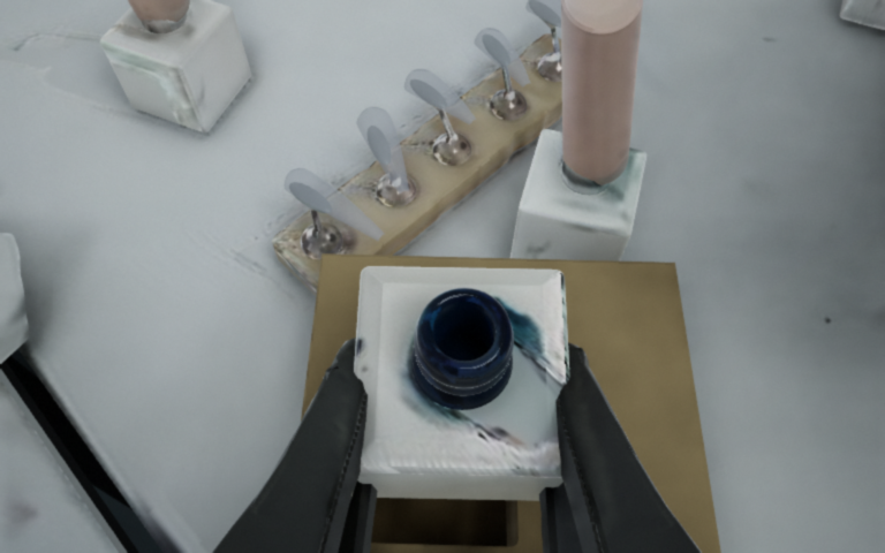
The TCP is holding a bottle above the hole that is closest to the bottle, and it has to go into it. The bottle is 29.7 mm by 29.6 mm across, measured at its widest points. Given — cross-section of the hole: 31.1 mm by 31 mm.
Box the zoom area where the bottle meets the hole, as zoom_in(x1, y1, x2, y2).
zoom_in(270, 93, 730, 553)
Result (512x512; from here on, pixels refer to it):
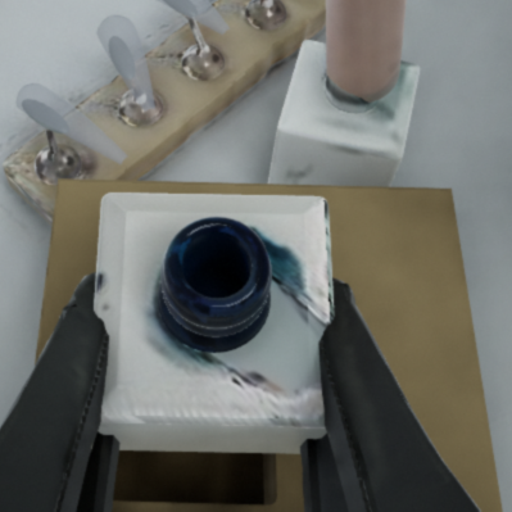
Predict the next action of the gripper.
Tilt the bottle's top 6° away from the camera, pivoting on its bottom. Shift the bottle 3.5 mm left and 2.8 mm toward the camera. Then slide it straight in.
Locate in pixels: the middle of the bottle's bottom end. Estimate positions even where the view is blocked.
(209, 353)
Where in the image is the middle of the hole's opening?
(185, 409)
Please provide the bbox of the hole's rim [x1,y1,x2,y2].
[89, 324, 277, 505]
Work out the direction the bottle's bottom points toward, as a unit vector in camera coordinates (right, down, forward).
[0.00, 0.40, 0.91]
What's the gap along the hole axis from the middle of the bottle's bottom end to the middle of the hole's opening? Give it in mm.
21.6 mm
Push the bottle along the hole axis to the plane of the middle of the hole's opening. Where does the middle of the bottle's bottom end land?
(206, 395)
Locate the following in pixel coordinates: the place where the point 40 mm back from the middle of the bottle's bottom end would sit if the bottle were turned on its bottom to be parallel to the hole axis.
(219, 229)
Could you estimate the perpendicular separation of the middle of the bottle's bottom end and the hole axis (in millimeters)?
4.5 mm
